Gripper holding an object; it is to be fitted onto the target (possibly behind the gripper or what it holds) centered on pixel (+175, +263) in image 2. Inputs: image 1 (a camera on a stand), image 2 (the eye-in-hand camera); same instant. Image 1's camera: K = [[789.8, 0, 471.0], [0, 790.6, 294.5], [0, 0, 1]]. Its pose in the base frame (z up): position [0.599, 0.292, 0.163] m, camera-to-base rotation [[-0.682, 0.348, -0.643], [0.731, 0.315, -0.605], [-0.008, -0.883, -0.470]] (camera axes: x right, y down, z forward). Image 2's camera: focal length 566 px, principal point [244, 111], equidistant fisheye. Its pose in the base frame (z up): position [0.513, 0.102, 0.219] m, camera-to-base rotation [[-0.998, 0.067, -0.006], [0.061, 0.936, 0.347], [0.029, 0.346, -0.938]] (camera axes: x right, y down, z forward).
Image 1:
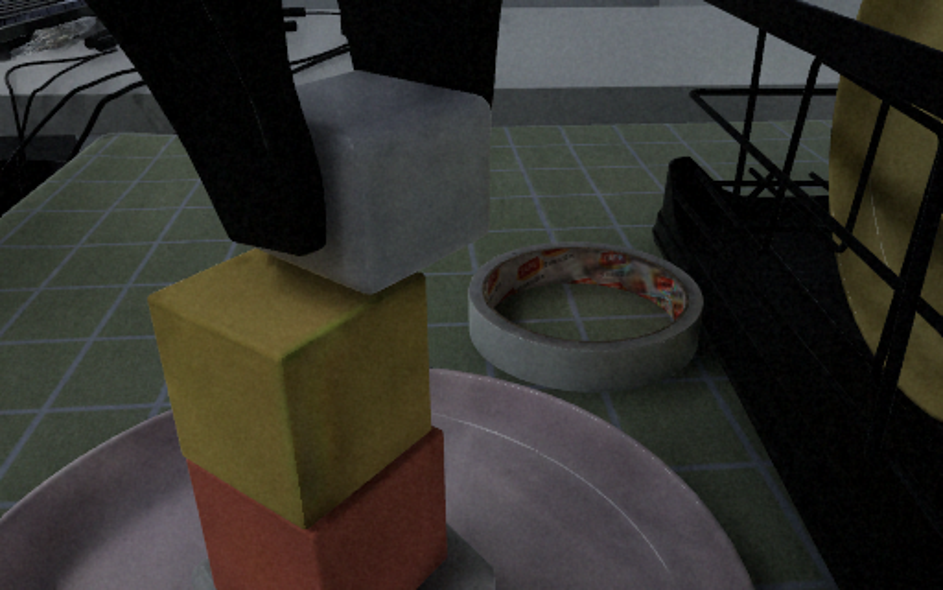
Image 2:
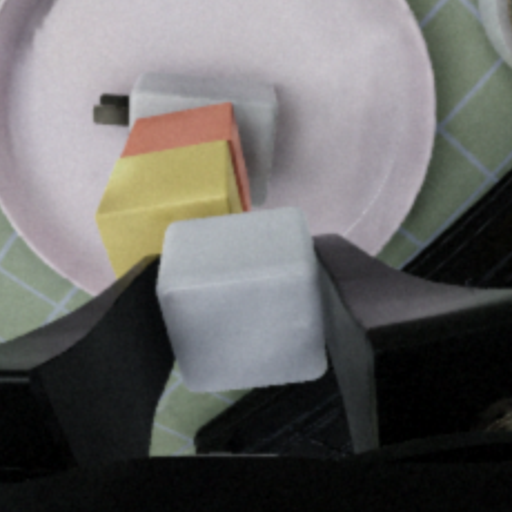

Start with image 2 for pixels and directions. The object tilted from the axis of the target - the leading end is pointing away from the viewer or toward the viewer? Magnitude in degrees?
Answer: Toward, 1°

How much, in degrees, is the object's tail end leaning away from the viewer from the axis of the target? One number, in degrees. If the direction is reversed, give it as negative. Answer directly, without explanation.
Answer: 1

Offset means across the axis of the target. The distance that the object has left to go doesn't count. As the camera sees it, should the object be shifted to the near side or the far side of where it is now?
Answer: the far side

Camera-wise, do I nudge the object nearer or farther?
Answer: farther

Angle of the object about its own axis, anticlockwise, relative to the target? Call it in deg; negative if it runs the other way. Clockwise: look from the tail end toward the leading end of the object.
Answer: -3

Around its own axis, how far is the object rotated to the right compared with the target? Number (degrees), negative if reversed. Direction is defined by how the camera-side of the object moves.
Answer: 3

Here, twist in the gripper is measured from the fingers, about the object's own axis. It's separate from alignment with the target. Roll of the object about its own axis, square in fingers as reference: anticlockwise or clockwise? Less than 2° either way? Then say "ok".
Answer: ok
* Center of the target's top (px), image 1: [289, 283]
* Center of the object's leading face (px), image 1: [368, 242]
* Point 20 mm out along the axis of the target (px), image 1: [274, 172]
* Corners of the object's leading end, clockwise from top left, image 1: [239, 247], [366, 196], [493, 238], [369, 303]
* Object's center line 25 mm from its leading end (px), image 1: [358, 108]
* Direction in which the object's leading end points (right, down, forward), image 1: [0.00, 0.88, 0.48]
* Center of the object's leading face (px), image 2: [243, 267]
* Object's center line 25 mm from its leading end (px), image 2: [246, 335]
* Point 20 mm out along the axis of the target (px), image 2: [168, 314]
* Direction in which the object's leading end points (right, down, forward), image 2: [-0.03, -0.36, 0.93]
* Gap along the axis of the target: 2 mm
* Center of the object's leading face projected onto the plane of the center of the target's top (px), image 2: [243, 262]
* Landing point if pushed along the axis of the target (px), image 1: [368, 253]

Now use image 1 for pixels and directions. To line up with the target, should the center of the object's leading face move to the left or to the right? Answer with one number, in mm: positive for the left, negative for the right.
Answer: 15

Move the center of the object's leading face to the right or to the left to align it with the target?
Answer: Left
